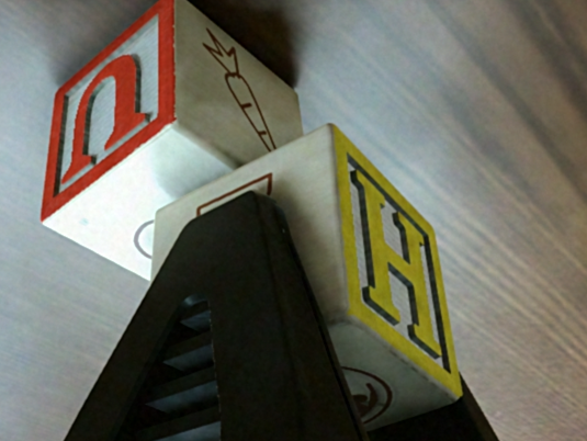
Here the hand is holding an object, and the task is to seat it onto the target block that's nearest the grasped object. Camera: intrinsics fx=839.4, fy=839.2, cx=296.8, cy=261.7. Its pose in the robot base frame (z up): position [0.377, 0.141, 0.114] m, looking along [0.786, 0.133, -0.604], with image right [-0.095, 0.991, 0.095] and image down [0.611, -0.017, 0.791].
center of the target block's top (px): [180, 223]
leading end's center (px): [298, 216]
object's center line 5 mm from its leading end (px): [299, 244]
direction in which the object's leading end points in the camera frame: [-0.04, -0.82, 0.57]
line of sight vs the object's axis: 52.3°
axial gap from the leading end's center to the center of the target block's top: 3.5 mm

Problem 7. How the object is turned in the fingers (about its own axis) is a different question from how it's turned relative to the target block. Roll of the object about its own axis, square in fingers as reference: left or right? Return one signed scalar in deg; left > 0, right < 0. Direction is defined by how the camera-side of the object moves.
-5.2

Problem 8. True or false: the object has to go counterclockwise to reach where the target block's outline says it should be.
True.

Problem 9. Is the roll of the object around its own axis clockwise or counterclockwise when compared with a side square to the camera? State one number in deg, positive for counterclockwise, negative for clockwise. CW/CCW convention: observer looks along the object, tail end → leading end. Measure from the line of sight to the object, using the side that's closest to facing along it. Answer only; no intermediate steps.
32.6

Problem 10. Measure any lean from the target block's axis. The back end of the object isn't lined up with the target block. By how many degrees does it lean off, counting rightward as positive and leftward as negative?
-3.0°

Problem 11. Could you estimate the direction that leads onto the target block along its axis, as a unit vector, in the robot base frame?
[0.00, 0.00, -1.00]

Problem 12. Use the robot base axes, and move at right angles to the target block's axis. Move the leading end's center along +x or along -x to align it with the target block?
+x

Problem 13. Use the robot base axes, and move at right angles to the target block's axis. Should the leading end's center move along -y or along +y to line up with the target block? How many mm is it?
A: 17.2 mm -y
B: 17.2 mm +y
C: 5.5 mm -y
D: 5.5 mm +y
A

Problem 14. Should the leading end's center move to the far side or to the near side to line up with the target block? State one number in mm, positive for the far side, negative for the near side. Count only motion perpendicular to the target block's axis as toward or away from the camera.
3.8

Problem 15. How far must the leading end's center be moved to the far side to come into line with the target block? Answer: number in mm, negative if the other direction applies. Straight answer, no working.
3.8

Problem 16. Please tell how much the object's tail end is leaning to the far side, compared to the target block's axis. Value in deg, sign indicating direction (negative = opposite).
2.7

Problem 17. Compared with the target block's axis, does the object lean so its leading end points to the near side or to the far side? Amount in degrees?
near side, 2.7°

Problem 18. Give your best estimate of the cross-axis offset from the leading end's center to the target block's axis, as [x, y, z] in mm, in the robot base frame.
[5.2, -17.2, 0.0]

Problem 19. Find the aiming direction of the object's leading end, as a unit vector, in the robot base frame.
[-0.05, 0.05, -1.00]
